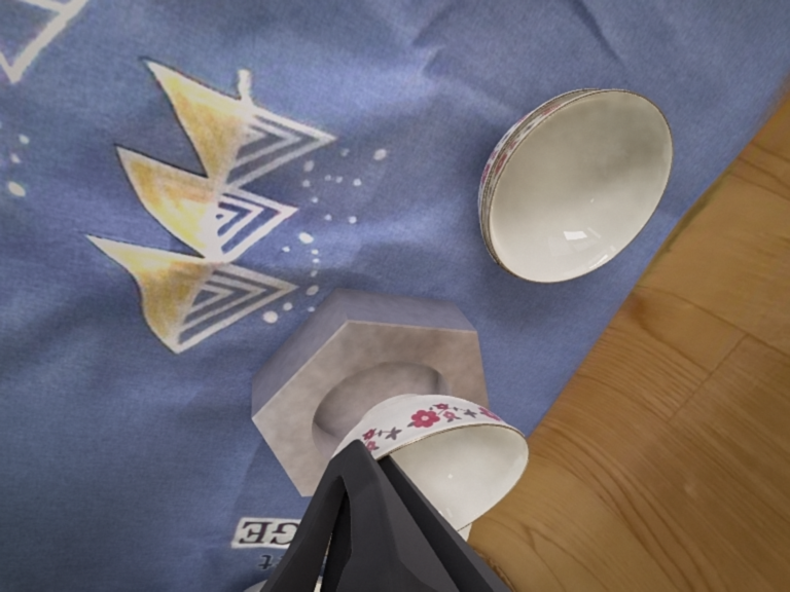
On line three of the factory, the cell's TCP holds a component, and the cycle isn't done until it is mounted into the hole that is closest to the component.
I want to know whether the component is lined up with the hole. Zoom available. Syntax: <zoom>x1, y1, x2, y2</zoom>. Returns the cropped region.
<zoom>210, 182, 620, 592</zoom>
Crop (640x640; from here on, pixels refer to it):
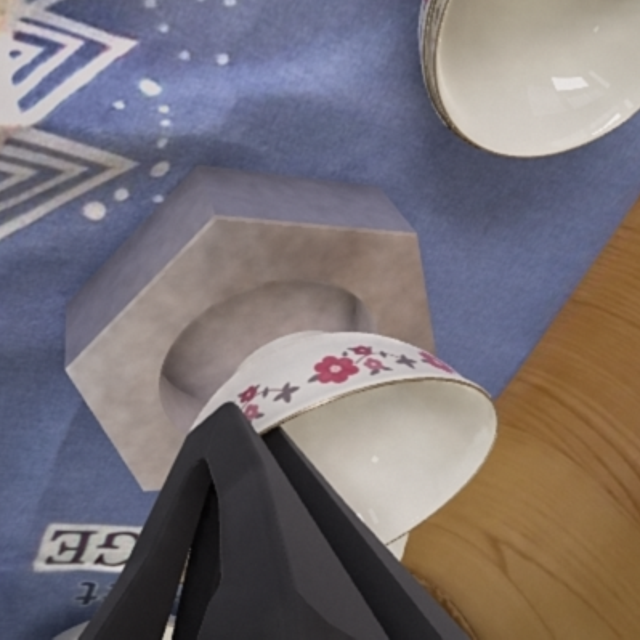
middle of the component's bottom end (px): x=290, y=375
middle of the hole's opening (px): x=273, y=370
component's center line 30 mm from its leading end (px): x=328, y=468
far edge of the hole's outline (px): x=298, y=436
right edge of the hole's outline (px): x=377, y=328
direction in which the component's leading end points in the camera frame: [-0.33, -0.58, 0.74]
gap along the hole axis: 33 mm
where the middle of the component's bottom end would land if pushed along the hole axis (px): x=262, y=303
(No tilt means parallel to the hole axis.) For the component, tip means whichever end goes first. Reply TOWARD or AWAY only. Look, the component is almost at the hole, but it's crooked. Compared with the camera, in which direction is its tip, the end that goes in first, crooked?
TOWARD
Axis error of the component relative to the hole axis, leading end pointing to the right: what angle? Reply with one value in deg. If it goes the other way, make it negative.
-1
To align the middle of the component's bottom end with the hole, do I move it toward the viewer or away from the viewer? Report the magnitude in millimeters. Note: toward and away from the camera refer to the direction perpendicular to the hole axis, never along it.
away, 33 mm
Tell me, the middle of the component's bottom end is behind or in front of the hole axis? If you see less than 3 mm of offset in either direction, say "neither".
in front
